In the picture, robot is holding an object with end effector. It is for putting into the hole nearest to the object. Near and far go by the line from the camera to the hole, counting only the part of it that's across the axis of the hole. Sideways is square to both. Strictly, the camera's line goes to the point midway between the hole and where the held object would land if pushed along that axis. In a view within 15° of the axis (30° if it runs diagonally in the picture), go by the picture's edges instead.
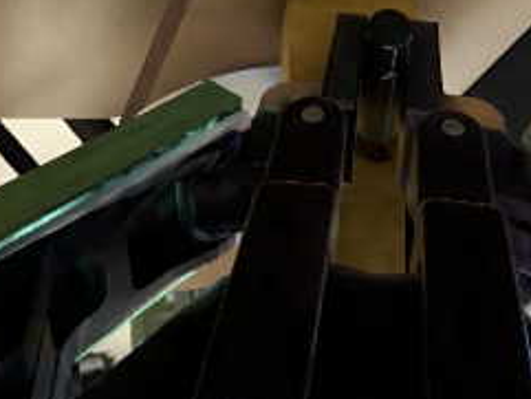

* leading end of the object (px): (377, 123)
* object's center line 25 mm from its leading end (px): (382, 85)
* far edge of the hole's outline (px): (384, 115)
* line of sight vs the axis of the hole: 31 deg
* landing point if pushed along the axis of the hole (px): (376, 127)
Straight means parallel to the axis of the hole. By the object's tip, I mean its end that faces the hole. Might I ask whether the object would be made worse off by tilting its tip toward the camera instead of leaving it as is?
No
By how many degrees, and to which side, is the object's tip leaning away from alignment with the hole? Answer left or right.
6 degrees, right
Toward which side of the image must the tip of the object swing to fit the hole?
Left
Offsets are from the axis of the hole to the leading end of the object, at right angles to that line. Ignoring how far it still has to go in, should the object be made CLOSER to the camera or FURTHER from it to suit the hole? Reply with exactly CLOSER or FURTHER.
CLOSER
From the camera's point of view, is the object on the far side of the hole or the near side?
The far side
